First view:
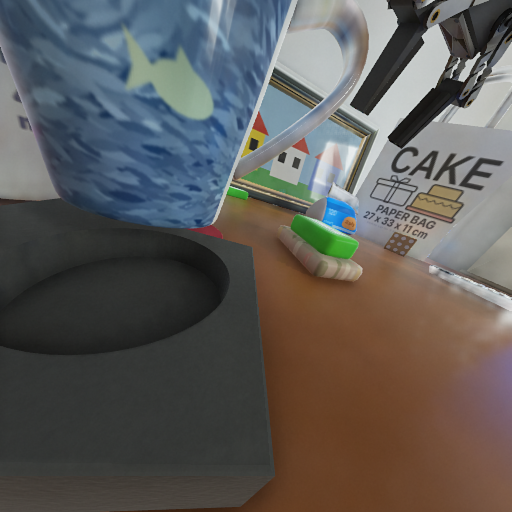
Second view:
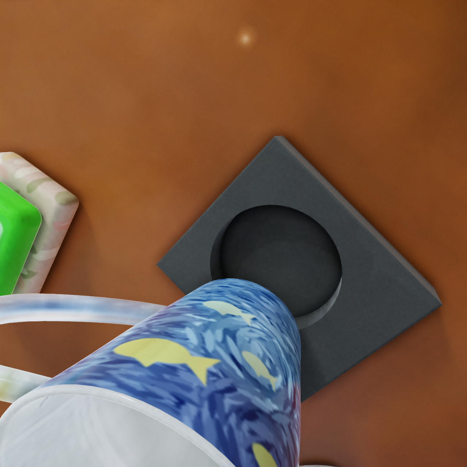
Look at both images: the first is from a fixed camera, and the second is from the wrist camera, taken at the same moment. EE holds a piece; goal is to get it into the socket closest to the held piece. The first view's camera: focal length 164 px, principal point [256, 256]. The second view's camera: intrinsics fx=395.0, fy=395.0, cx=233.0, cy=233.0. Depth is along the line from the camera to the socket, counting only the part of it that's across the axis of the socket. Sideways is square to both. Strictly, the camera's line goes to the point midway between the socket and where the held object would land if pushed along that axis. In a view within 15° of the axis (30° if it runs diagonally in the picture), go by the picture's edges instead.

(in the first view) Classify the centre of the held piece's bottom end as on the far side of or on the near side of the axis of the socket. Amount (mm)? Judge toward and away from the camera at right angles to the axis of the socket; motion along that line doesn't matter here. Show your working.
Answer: The first view: leading end at [153, 208], socket at [140, 264]
The second view: leading end at [240, 333], socket at [272, 270]
Let g be the gap along the axis, d the offset away from the first view's camera, and s the offset to the right in the first view
s ≈ 4.0 mm
In the first view it looks 29.4 mm out along the axis: 0.84 g + 0.55 d - 0.02 s = 29.4
In the second view it looks 37.1 mm out along the axis: 0.38 g + 0.91 d + 0.17 s = 37.1
Solving: g = 12.2 mm, d = 34.9 mm
Final answer: 34.9 mm to the far side
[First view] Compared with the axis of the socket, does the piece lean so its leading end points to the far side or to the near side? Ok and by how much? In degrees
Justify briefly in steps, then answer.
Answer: Leading end at [153, 208]
50 mm back along its center line: [160, 89]
If it were straight, that would be at [159, 86]
The difference has a component of 2.0 px to the far side
At about 0.59 px/mm, that's 2.0 / 0.59 = 3.4 mm
Its rear end leans asin(3.4 / 50) = 4° that way, so its leading end points to the near side
Final answer: 4° to the near side
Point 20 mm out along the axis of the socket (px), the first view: [141, 215]
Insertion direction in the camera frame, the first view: [-0.30, 0.86, 0.41]
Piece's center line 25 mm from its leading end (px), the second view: [224, 360]
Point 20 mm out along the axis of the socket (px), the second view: [264, 284]
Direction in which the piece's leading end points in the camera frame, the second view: [0.32, -0.30, 0.90]
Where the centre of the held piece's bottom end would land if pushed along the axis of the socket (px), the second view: [246, 322]
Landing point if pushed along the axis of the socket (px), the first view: [152, 230]
